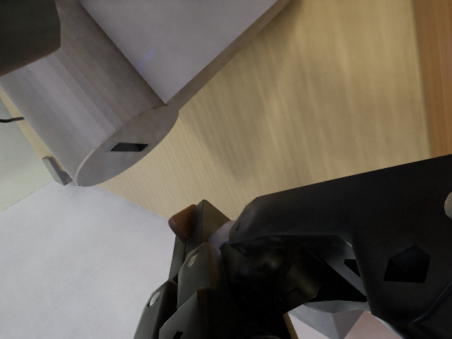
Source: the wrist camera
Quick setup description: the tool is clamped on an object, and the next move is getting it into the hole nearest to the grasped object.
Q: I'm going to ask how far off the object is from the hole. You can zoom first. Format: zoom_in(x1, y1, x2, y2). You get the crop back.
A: zoom_in(50, 90, 200, 240)
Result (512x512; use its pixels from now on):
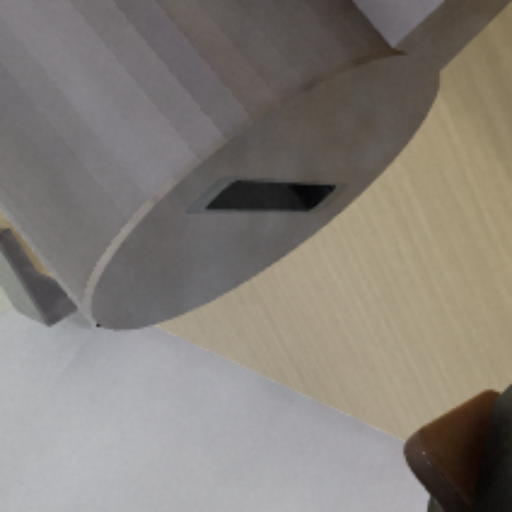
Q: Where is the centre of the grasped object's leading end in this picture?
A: (447, 413)
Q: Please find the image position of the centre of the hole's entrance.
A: (276, 196)
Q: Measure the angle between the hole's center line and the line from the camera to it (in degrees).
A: 73.2°
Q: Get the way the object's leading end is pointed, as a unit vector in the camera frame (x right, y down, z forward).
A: [-0.65, -0.75, 0.09]
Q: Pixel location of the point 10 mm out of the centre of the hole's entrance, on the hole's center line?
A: (335, 268)
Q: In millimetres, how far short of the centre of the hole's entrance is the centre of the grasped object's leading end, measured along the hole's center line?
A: 29.7 mm
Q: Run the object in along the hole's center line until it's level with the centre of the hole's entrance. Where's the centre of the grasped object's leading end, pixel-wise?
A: (263, 188)
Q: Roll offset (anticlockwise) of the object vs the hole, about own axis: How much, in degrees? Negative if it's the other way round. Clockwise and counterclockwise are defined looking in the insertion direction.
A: +6.5
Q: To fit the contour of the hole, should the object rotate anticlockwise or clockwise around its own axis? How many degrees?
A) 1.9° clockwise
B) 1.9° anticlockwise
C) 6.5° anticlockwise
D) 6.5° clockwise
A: D
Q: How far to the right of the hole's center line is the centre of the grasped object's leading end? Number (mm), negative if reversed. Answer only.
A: -0.5
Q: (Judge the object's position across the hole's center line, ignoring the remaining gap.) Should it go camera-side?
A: No.
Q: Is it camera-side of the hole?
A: Yes.
